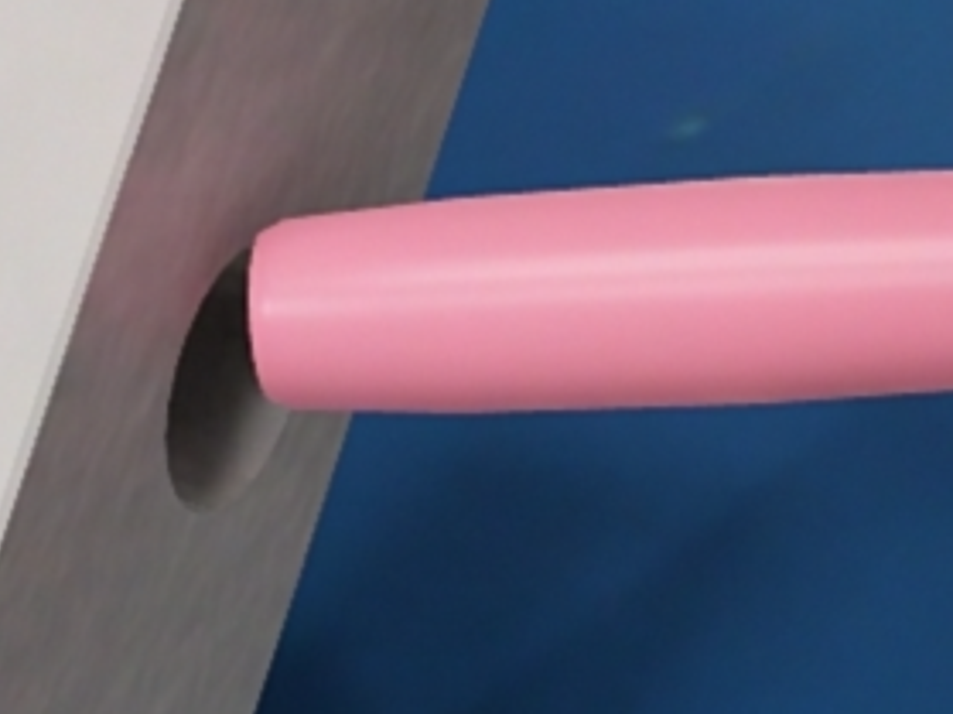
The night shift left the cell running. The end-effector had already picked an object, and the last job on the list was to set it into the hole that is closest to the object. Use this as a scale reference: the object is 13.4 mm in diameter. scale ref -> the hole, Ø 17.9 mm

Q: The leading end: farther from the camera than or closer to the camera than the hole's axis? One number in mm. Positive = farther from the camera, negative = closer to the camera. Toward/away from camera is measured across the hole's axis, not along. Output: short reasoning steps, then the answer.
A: Leading end at (267, 315), hole at (238, 377)
Gap along the axis ≈ 4.0 mm
Pushed straight in, it lands at (211, 299)
Its miss has a component of 47.4 px closer to the camera
Scale that way ≈ 6.9 px/mm
Offset = 47.4 / 6.9 = 6.9 mm
Answer: -6.9
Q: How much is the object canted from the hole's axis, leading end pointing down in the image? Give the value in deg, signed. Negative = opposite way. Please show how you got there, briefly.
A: Leading end at (267, 315)
30 mm back along its center line: (754, 290)
If it were straight, that would be at (710, 444)
The difference has a component of 162.6 px up in the image
At about 16.79 px/mm, that's 162.6 / 16.79 = 9.7 mm
Its rear end leans asin(9.7 / 30) = 19° that way, so its leading end points down in the image
Answer: 19
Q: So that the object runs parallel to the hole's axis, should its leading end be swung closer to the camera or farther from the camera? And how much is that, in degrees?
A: farther, 12°
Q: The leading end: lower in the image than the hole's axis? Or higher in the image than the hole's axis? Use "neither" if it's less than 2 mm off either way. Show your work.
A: Leading end at (267, 315), hole at (238, 377)
Gap along the axis ≈ 4.0 mm
Pushed straight in, it lands at (211, 299)
Its miss has a component of 67.1 px up in the image
Scale that way ≈ 15.96 px/mm
Offset = 67.1 / 15.96 = 4.2 mm
Answer: higher
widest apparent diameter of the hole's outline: 286 px
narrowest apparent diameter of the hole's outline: 122 px
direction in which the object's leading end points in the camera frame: [-0.97, 0.05, 0.24]
